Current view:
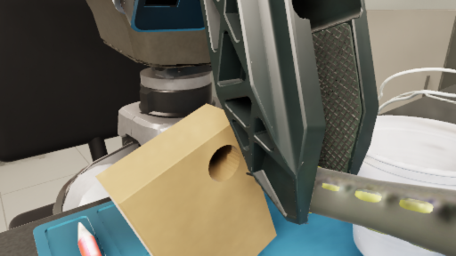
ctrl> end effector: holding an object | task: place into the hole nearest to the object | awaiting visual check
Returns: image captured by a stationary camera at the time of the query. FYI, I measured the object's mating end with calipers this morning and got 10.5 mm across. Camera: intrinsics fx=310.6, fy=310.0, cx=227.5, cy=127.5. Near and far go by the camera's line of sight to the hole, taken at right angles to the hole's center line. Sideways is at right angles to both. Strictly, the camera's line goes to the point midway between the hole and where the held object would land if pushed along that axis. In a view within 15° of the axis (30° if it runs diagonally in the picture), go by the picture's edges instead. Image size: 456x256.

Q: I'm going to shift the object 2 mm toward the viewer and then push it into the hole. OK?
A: Not yet. Tilt the object's tail end 11° toward the bottom of the picture and 9° away from the viewer, pivoting on its leading end. Then make that move, and slide it straight in.
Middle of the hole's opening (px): x=224, y=163
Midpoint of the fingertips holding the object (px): x=315, y=212
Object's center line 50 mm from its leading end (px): x=380, y=205
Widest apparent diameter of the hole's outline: 40 px
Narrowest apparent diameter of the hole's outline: 28 px
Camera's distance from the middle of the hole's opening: 12.2 cm
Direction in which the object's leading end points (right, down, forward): [-0.61, -0.04, 0.79]
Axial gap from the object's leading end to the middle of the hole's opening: 10 mm
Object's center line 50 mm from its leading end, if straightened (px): x=377, y=248
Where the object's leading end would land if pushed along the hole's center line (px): x=229, y=163
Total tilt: 14°
